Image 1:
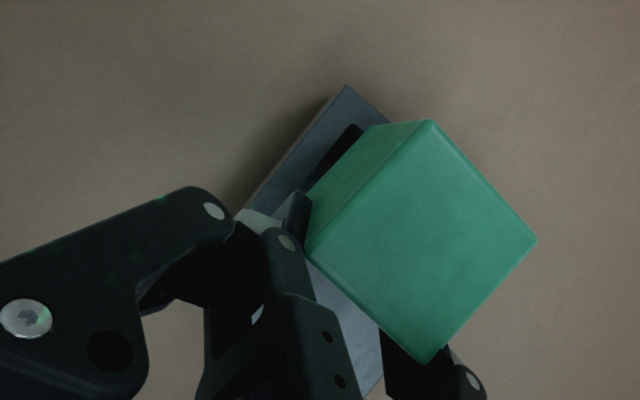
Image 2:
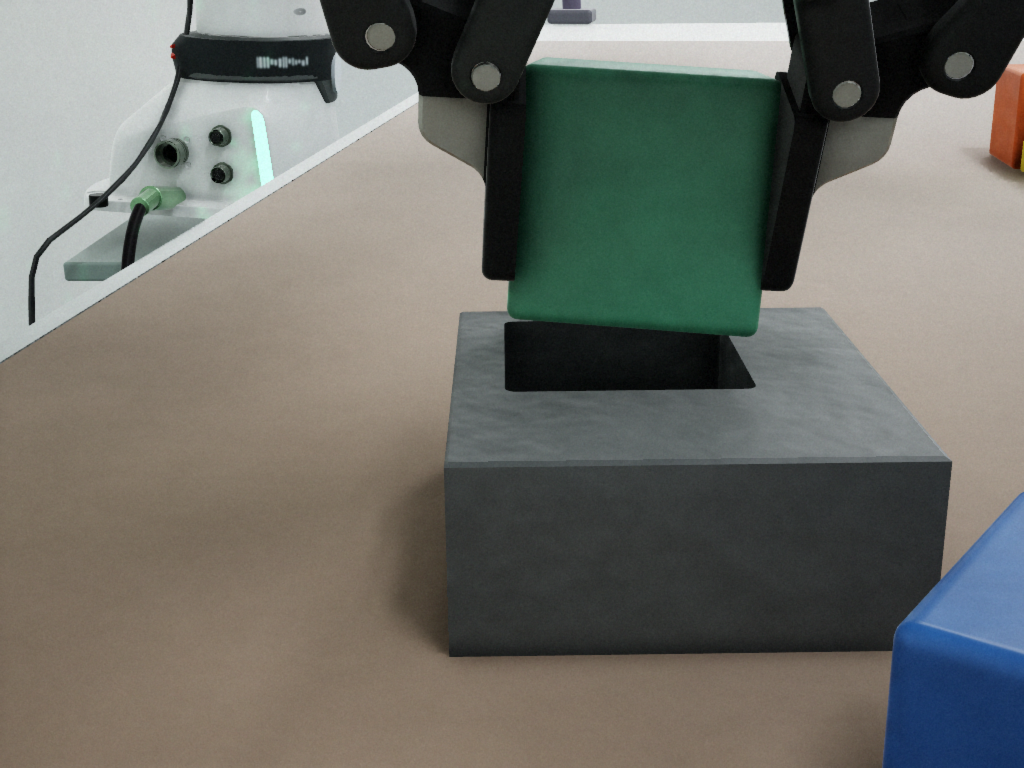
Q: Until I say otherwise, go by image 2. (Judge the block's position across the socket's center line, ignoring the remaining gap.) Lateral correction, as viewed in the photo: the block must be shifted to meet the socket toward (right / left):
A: Left

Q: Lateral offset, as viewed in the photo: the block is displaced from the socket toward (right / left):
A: Right

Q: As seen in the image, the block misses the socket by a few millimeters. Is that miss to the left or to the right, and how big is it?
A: To the right, 2 mm

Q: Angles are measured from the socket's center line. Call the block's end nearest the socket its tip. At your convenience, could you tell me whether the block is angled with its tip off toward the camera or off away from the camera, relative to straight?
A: Toward

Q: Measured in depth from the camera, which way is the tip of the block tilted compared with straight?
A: Toward the camera

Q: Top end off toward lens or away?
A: away

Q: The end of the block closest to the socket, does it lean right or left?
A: It leans left.

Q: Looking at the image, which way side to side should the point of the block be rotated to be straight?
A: Right

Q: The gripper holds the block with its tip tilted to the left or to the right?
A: The tip is tilted to the left.

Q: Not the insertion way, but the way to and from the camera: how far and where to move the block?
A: 1 mm closer to the camera
